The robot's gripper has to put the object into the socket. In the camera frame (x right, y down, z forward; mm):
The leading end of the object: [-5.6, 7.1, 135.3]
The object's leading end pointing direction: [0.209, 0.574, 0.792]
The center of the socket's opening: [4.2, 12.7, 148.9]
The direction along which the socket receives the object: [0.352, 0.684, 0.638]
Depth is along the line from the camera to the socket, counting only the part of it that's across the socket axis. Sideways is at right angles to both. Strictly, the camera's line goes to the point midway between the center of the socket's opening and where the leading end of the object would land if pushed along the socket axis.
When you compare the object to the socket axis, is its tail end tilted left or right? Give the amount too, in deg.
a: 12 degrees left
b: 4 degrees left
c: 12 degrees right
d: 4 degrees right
d

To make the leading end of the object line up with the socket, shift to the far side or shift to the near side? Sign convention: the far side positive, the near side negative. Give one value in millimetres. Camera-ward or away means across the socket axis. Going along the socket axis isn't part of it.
4.1

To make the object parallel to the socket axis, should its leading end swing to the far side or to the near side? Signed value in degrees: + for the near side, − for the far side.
13

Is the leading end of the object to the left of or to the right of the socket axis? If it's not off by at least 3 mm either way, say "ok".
left
